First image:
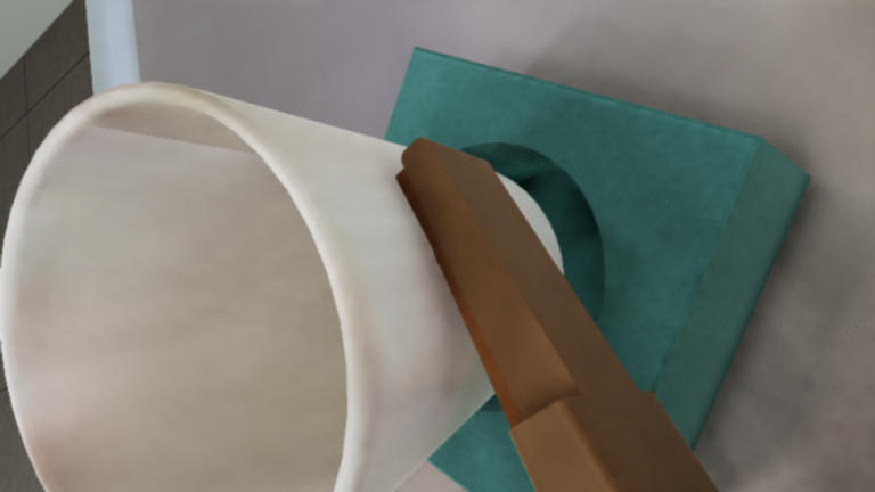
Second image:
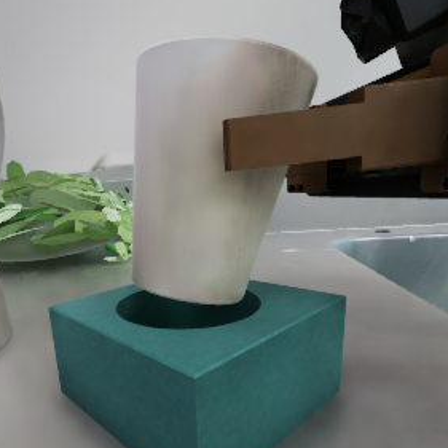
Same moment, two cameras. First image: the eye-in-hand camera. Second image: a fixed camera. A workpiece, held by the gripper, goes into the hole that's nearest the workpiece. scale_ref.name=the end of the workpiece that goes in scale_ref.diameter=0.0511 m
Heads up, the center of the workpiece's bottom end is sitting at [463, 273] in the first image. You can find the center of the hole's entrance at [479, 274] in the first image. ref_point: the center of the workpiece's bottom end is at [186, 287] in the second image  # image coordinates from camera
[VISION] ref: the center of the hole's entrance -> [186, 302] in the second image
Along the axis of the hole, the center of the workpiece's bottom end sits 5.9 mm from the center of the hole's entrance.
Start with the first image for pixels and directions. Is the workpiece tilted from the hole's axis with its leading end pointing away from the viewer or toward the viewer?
Away

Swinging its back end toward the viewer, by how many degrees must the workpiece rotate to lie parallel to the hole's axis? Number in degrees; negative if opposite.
-8

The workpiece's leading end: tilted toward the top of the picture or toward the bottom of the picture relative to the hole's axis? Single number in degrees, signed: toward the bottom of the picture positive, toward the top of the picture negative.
-10
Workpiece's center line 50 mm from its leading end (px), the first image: [298, 314]
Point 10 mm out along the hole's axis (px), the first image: [451, 271]
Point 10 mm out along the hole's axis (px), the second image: [185, 277]
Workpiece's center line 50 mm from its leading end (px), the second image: [209, 155]
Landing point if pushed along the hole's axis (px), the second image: [186, 302]
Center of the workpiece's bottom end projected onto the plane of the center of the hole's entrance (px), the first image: [479, 275]

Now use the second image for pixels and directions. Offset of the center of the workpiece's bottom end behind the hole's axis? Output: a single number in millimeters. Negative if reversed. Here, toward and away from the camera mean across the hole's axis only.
0

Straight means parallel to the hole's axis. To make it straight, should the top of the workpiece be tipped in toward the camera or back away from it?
It should be tipped 3 degrees in toward the camera.

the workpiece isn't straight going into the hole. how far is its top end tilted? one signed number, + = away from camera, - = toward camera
+3°
